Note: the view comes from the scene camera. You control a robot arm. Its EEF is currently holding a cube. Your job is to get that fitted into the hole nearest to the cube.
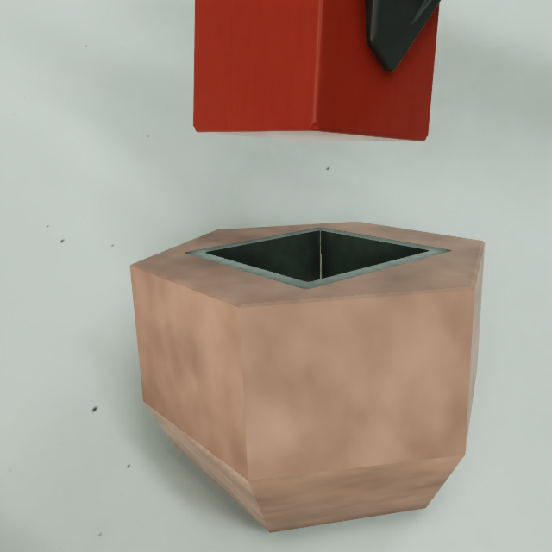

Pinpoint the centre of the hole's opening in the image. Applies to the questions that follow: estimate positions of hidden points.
(314, 251)

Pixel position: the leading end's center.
(310, 137)

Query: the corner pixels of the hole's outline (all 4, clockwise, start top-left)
(203, 252), (319, 230), (430, 250), (308, 282)

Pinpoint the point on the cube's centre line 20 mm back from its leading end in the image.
(313, 66)

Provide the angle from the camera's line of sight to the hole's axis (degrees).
77

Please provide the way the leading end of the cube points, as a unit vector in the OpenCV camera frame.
[-0.04, 0.98, 0.19]

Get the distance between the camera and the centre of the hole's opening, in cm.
18.8 cm

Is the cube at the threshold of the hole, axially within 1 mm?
No

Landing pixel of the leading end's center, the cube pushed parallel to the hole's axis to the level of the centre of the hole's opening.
(311, 253)

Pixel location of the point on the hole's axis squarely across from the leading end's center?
(313, 136)

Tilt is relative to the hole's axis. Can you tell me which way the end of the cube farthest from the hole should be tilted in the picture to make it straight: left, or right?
Left

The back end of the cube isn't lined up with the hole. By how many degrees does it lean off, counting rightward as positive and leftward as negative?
+4°

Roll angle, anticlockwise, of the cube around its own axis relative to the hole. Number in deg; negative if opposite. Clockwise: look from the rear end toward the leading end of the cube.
+5

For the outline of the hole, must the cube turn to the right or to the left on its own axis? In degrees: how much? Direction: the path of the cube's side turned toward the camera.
5° left

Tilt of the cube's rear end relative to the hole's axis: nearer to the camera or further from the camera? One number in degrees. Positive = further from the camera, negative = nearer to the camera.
+4

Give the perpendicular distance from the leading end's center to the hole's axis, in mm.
2.6
